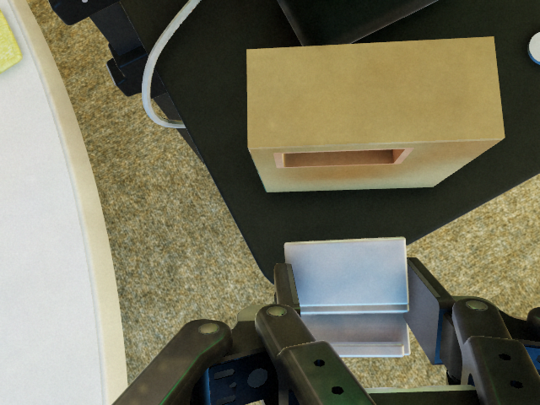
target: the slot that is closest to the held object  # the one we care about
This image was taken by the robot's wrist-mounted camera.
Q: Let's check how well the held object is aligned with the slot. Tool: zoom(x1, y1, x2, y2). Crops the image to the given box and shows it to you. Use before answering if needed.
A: zoom(190, 90, 470, 370)
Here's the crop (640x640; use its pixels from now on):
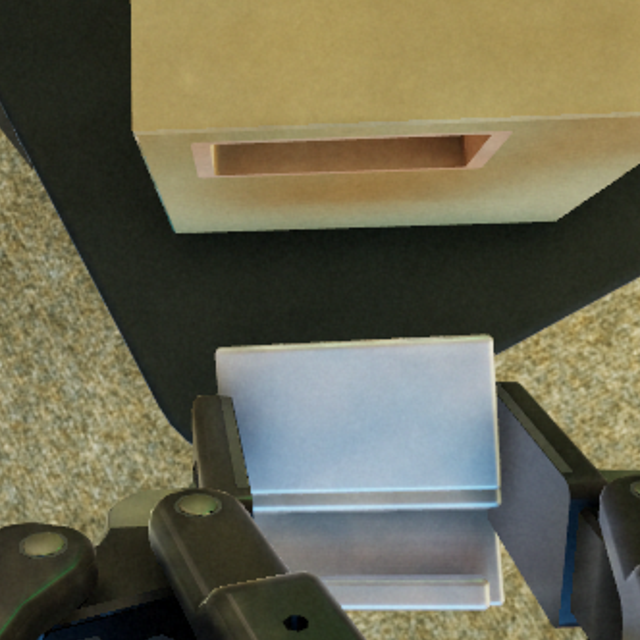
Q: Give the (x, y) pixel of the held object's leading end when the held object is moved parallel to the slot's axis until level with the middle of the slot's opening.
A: (343, 162)
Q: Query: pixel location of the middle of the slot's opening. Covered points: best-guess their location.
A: (344, 156)
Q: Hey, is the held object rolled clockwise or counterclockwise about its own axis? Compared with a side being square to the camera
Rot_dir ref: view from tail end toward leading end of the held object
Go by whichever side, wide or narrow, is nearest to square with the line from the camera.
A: counterclockwise
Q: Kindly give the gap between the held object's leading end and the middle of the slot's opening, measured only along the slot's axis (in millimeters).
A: 31.0 mm
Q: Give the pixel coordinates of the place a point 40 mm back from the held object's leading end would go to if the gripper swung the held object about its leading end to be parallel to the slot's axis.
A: (363, 597)
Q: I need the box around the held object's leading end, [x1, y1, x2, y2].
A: [213, 332, 493, 354]
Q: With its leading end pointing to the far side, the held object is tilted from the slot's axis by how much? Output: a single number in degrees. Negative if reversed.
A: 0
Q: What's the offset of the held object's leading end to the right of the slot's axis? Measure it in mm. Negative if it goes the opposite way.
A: -0.1
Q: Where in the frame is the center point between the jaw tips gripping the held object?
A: (352, 436)
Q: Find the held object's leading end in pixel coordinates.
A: (352, 344)
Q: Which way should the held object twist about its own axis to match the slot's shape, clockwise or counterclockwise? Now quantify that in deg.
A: clockwise, 7°
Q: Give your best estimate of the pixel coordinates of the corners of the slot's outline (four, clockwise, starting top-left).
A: (209, 144), (492, 134), (465, 167), (214, 175)
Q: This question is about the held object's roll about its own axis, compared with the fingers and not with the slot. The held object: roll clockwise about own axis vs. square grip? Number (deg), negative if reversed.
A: -12
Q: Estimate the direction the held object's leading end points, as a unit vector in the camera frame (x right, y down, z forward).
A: [-0.03, -0.98, 0.17]
